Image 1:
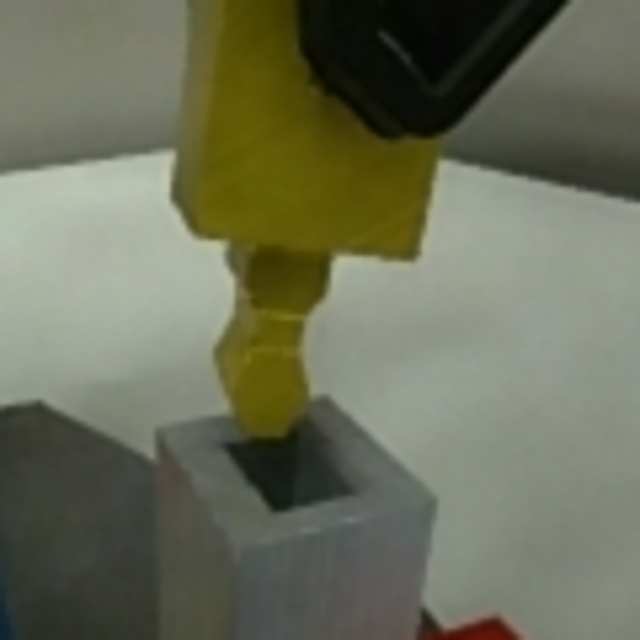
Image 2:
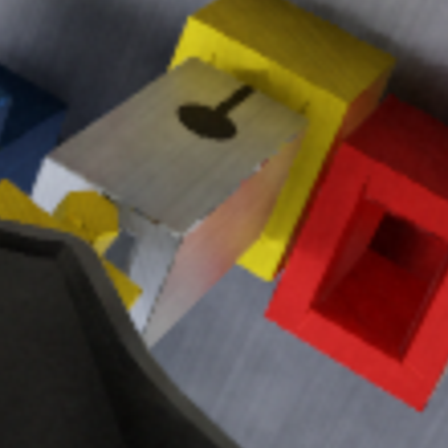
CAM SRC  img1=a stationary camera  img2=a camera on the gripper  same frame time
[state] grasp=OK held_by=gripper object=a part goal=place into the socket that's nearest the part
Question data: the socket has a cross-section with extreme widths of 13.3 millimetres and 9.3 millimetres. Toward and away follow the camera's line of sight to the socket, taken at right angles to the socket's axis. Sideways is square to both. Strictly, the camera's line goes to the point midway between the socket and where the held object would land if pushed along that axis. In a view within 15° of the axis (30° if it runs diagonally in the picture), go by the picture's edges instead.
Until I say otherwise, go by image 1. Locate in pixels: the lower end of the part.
(252, 414)

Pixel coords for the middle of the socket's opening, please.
(288, 459)

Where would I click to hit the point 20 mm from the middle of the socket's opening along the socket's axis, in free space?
(300, 270)

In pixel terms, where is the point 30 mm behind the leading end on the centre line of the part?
(298, 117)

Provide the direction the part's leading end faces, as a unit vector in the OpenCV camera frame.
[-0.14, 0.95, 0.29]

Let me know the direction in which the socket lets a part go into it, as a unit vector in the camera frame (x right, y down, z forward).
[-0.03, 0.90, 0.43]

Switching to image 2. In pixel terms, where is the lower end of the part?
(80, 230)

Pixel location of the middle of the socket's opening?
(86, 264)

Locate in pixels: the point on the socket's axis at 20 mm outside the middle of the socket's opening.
(2, 334)

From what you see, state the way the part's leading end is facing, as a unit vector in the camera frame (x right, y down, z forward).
[0.27, -0.24, 0.93]

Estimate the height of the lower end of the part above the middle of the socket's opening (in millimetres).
2.4 mm

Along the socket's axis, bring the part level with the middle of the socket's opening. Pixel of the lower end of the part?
(89, 222)

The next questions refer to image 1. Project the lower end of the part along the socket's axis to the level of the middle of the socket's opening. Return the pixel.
(251, 434)

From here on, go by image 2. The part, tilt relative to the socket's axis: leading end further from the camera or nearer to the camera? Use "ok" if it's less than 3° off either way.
further

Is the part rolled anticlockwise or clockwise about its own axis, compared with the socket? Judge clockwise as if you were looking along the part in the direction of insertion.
clockwise

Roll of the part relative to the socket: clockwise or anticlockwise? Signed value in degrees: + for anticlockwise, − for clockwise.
-14

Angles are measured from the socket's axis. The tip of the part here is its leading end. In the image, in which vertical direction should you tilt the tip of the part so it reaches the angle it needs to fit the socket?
Down

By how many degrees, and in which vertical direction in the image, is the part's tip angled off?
6° up

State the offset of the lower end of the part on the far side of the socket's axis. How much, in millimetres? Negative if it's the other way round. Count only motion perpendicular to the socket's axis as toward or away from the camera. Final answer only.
-4.5

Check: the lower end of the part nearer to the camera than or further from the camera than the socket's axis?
nearer

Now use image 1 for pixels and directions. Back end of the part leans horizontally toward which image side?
Right
